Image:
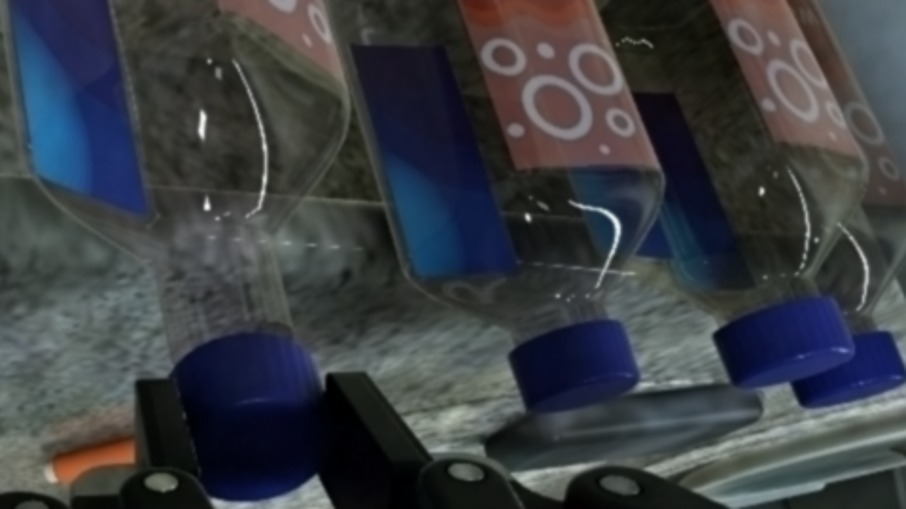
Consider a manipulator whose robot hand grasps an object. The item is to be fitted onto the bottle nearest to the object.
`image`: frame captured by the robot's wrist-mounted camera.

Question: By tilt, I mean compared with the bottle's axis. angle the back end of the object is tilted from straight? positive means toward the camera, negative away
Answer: +28°
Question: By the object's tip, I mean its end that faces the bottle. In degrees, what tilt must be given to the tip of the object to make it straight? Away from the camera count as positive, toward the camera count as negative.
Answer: -28°
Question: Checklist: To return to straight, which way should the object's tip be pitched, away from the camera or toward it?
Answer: The tip should be pitched 28° toward the camera.
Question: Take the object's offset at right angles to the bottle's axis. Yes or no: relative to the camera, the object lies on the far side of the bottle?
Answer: No
